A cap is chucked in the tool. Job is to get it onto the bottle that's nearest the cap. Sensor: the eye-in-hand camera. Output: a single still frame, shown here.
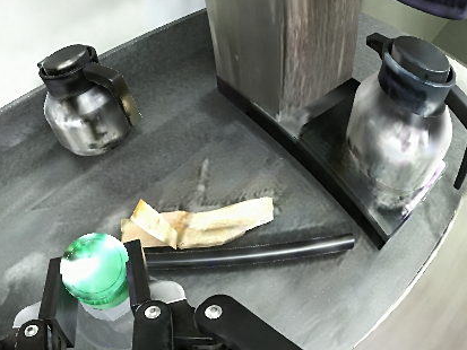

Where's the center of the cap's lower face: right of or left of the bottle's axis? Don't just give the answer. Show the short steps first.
Leading end at x=104, y=277, bottle at x=100, y=289
Gap along the axis ≈ 7.9 mm
Pushed straight on, it lands at x=109, y=283
Its miss has a component of 8.7 px right
Scale that way ≈ 1.98 px/mm
Offset = 8.7 / 1.98 = 4.4 mm
So: right
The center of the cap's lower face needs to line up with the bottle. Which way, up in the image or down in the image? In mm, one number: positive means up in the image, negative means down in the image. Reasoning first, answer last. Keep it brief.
Leading end at x=104, y=277, bottle at x=100, y=289
Gap along the axis ≈ 7.9 mm
Pushed straight on, it lands at x=109, y=283
Its miss has a component of 5.0 px up in the image
Scale that way ≈ 1.86 px/mm
Offset = 5.0 / 1.86 = 2.7 mm
So: -2.7
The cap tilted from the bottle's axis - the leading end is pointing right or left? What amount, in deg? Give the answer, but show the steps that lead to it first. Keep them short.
Leading end at x=104, y=277
10 mm back along its center line: x=98, y=271
If it were straight, that would be at x=97, y=269
The difference has a component of 1.5 px right
At about 2.19 px/mm, that's 1.5 / 2.19 = 0.7 mm
Its tail end leans asin(0.7 / 10) = 4° that way, so its leading end points left
So: left, 4°
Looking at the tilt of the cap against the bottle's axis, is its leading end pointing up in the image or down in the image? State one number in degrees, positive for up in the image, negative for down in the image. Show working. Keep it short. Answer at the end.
Leading end at x=104, y=277
10 mm back along its center line: x=98, y=271
If it were straight, that would be at x=97, y=269
The difference has a component of 2.6 px down in the image
At about 2.04 px/mm, that's 2.6 / 2.04 = 1.3 mm
Its tail end leans asin(1.3 / 10) = 7° that way, so its leading end points up in the image
So: 7
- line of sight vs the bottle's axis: 27°
